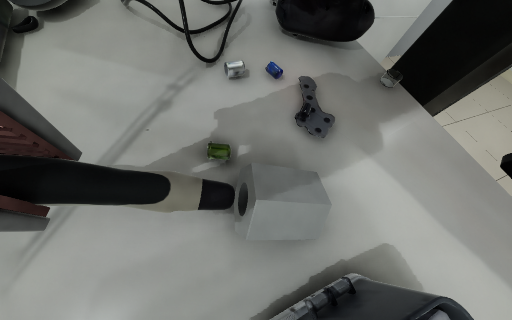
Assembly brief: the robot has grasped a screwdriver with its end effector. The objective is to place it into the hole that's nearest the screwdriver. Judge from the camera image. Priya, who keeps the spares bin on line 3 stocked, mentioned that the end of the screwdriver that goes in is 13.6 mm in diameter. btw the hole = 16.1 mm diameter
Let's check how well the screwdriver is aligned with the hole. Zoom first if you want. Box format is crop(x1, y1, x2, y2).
crop(110, 120, 310, 320)
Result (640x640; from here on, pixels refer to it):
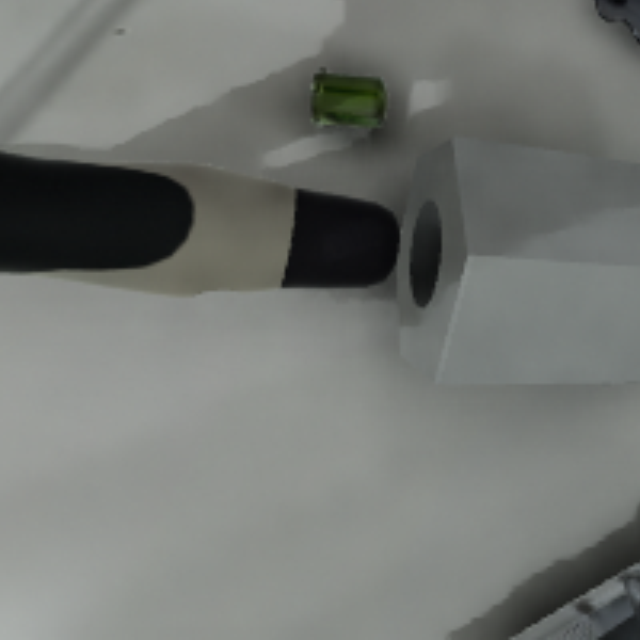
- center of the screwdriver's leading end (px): (393, 246)
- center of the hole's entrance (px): (424, 252)
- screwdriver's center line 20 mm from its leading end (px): (246, 233)
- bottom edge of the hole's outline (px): (419, 309)
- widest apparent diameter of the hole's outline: 109 px
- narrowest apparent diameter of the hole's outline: 30 px
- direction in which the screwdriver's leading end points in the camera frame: [0.91, 0.17, 0.37]
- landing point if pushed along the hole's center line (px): (425, 248)

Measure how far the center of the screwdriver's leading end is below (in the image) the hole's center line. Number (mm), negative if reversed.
-0.6

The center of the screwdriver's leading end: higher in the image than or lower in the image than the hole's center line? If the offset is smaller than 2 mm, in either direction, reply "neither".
neither

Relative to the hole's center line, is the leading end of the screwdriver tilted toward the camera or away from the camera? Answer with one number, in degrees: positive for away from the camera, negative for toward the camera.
3
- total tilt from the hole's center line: 3°
